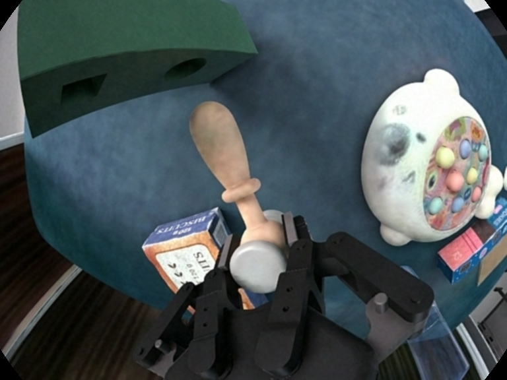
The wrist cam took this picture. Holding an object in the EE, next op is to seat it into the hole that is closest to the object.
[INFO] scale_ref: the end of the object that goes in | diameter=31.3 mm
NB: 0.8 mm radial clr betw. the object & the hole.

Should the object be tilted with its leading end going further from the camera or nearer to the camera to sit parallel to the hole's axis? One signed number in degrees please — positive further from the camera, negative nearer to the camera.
-14

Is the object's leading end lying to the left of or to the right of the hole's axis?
Right

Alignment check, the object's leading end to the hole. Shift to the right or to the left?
Left

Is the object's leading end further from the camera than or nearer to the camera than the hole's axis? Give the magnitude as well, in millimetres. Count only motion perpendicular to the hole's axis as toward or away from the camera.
Hard to tell from this view: probably between 4.0 mm nearer and 6.0 mm further. I'd look again from closer, or from another side.

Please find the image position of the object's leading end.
(202,104)

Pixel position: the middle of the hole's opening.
(184,69)

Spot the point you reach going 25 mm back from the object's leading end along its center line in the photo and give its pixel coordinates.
(216,135)

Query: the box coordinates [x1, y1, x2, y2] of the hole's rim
[162, 57, 206, 81]

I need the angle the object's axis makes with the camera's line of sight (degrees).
68

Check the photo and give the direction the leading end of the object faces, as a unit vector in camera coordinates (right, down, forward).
[-0.41, -0.91, -0.09]

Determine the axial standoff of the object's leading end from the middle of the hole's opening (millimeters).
28.1

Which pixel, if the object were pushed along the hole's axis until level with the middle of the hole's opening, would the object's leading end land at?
(188,70)

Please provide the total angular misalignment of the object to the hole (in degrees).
14
